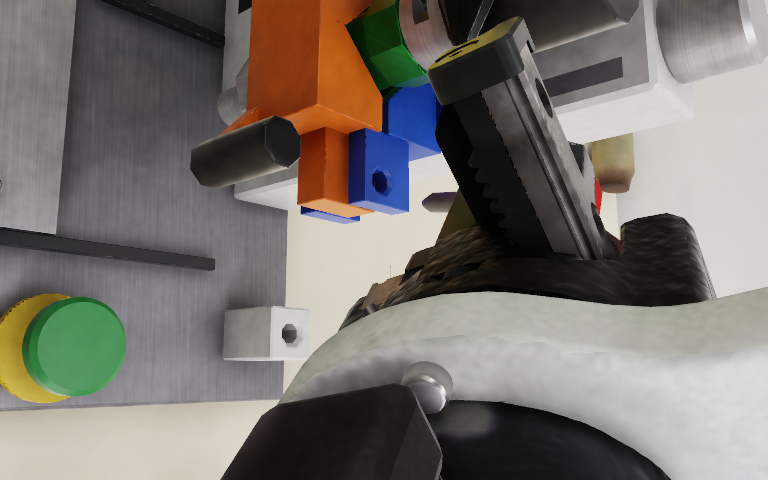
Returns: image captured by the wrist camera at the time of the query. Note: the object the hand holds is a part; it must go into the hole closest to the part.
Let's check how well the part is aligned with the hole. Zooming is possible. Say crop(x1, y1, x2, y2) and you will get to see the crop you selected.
crop(340, 140, 470, 270)
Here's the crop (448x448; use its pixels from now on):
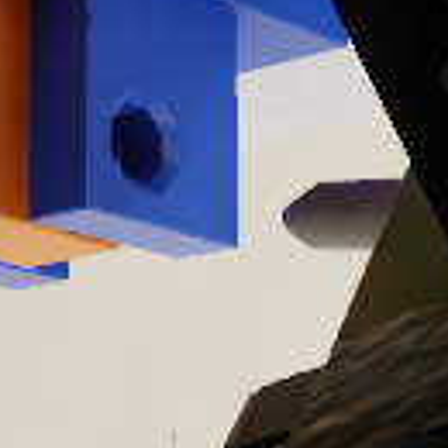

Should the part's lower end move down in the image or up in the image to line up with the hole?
up

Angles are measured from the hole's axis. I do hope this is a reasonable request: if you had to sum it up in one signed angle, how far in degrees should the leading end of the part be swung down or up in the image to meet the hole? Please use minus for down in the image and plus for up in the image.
-5°

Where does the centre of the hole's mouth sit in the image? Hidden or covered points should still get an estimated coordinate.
(145, 141)

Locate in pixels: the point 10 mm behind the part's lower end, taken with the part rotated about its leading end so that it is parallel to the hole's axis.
(379, 200)

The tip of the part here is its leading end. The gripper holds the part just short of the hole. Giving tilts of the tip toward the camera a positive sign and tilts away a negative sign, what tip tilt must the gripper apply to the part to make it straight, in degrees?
+16°

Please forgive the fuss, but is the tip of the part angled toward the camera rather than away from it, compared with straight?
No

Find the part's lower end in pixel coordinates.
(291, 218)

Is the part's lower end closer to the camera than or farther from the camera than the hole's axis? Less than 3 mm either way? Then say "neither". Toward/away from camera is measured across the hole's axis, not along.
neither

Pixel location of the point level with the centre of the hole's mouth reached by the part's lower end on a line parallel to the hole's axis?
(174, 241)

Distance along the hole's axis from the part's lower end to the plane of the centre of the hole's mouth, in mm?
14.1 mm

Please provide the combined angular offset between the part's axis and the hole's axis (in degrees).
17°
